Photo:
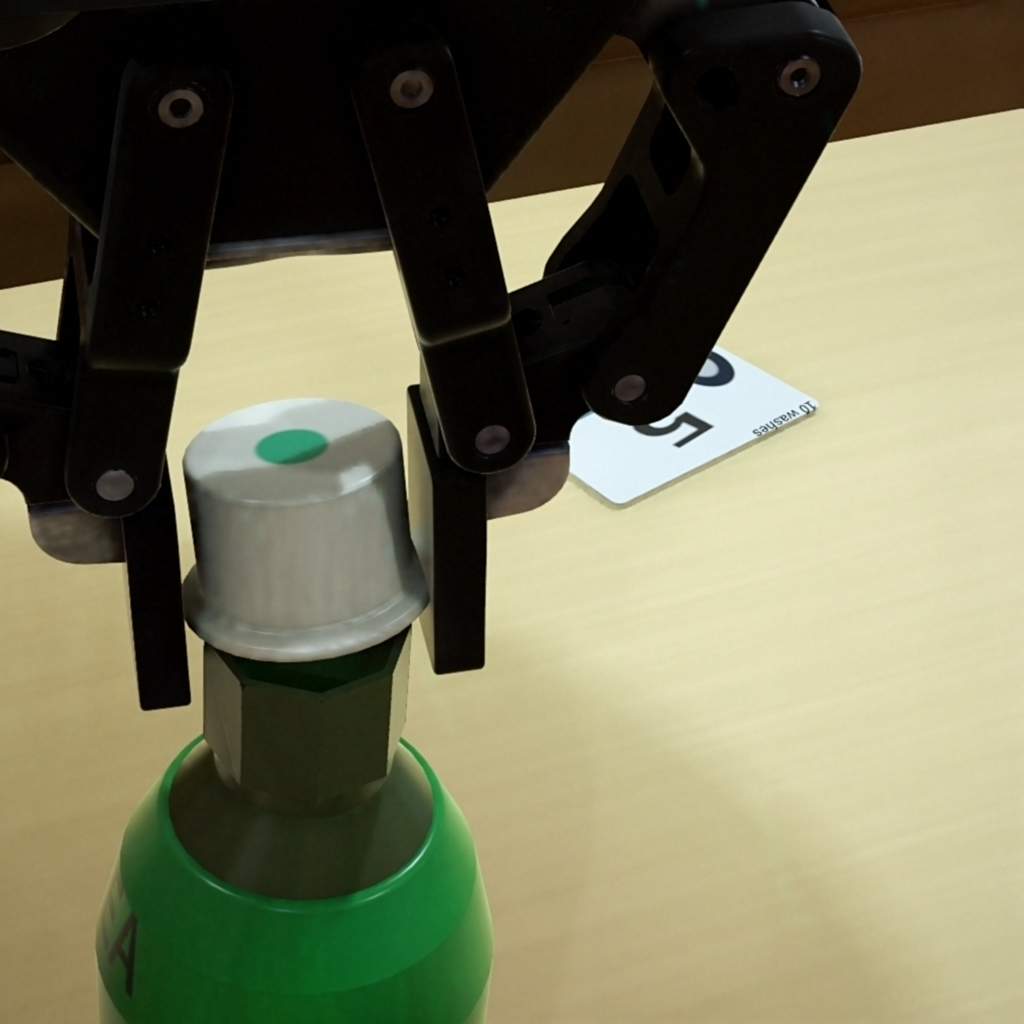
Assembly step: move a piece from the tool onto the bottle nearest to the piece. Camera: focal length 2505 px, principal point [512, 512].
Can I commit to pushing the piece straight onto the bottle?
No. Tilt the piece's rear end 8 degrees right and 9 degrees towards the camera, pivoting on its leading end. Shift the piece 2.2 mm towards the camera. Then slide it straight on.
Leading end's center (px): [308, 593]
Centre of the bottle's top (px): [309, 628]
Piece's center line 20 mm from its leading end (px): [293, 468]
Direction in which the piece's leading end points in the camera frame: [0.07, 0.87, 0.49]
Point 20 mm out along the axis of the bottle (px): [313, 517]
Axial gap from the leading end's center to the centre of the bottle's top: 4.6 mm
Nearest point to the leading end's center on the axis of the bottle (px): [310, 603]
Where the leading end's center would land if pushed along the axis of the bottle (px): [307, 618]
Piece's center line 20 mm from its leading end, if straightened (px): [312, 481]
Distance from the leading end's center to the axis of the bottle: 2.2 mm
